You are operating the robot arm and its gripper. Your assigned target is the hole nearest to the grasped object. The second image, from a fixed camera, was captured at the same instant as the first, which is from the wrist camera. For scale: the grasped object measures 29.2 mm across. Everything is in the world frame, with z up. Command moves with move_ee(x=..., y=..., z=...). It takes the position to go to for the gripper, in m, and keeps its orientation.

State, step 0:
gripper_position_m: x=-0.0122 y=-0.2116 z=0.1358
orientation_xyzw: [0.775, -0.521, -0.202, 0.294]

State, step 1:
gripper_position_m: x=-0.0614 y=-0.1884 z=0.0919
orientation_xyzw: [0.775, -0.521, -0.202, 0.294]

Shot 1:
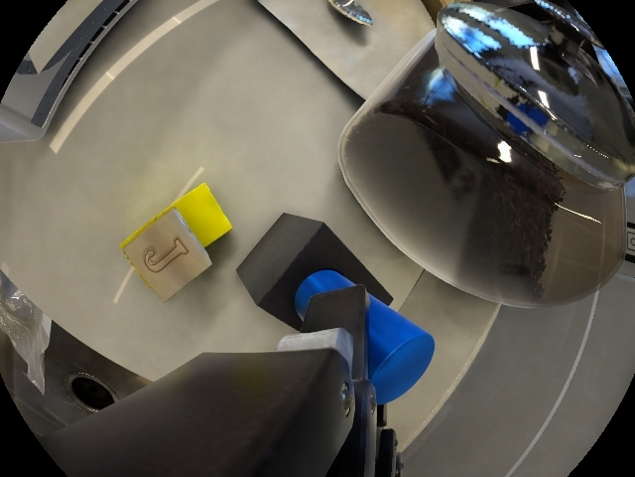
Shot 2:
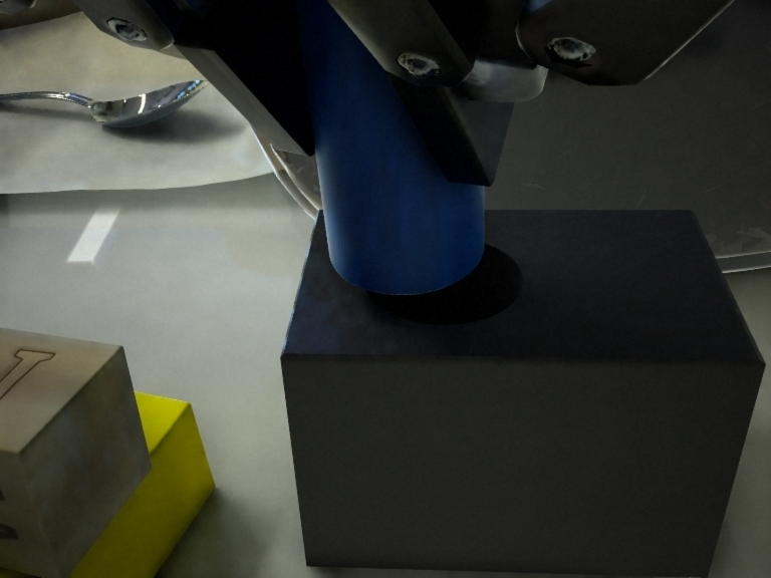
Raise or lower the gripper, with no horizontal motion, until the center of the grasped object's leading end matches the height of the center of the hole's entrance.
move_ee(x=-0.0614, y=-0.1884, z=0.0841)
